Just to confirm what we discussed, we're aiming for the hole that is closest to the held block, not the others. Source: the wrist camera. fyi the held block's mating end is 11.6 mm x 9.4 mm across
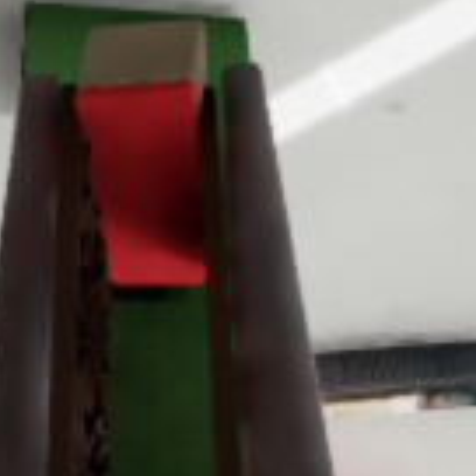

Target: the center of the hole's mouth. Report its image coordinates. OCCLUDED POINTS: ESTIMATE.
[123, 256]

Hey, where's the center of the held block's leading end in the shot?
[162, 254]

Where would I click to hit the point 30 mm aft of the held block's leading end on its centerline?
[138, 79]

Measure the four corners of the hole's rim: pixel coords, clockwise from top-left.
[61, 211], [182, 217], [187, 303], [60, 297]

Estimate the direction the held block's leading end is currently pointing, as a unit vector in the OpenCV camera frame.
[0.05, 0.57, 0.82]

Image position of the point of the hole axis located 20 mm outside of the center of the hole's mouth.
[141, 153]

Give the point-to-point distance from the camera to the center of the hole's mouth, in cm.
16.5 cm

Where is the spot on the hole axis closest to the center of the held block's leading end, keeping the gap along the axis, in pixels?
[132, 202]

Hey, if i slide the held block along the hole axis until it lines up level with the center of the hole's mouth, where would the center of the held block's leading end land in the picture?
[150, 307]

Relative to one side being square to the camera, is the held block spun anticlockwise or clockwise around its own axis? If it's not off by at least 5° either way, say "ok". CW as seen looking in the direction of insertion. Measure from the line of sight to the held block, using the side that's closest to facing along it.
clockwise

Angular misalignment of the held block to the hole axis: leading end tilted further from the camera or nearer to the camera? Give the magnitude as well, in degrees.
further, 3°

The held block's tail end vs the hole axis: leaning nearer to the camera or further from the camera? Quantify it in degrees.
nearer, 3°

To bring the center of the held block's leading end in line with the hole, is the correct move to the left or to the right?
left

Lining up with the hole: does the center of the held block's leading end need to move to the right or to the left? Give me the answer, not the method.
left

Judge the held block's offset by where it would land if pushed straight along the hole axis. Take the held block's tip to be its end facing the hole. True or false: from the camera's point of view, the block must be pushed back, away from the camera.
True

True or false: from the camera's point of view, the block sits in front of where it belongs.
True

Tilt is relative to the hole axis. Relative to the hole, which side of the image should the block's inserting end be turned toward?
Left

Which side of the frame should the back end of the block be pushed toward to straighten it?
Right

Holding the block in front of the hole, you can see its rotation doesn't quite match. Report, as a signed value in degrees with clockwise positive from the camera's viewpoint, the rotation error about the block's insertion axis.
+9 degrees

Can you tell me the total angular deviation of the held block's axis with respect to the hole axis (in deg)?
12°
